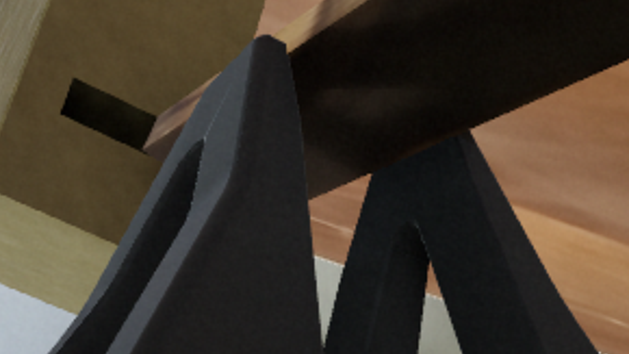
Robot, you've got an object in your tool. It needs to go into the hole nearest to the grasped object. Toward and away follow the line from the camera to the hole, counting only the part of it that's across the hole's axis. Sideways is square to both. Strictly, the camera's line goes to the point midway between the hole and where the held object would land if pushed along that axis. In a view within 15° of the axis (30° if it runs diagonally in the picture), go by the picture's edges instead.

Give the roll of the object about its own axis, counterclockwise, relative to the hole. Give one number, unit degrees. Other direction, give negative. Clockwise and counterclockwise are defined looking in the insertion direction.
-7

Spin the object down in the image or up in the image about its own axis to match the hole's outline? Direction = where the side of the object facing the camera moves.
Down

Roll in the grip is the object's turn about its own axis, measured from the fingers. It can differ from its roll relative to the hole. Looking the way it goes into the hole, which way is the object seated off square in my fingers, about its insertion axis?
Clockwise

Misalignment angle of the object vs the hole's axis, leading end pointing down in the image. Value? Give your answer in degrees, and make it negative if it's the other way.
1
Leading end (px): [207, 170]
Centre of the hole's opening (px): [128, 124]
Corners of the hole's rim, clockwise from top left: [73, 76], [192, 134], [181, 170], [59, 114]
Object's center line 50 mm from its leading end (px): [400, 64]
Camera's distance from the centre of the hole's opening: 21.3 cm
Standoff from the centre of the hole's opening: 17.7 mm
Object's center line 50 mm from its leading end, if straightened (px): [404, 68]
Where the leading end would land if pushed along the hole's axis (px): [156, 196]
